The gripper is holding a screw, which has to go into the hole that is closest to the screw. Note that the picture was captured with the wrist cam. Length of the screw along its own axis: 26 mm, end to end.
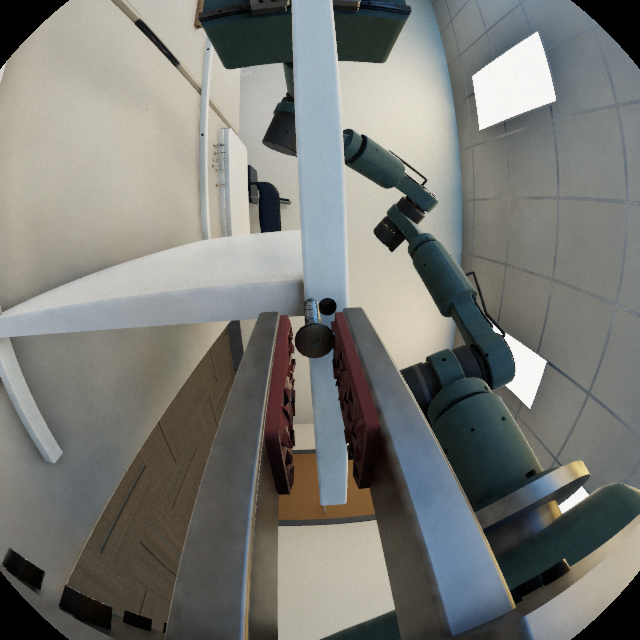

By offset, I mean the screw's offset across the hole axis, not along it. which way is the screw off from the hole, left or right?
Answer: left
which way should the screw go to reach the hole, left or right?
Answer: right
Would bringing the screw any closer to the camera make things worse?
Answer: Yes
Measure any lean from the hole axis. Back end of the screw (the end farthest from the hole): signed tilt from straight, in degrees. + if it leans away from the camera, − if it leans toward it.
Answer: 5°
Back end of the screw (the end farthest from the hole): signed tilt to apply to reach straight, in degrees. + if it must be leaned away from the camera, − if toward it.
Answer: -5°
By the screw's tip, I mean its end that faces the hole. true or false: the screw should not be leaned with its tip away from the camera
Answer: false
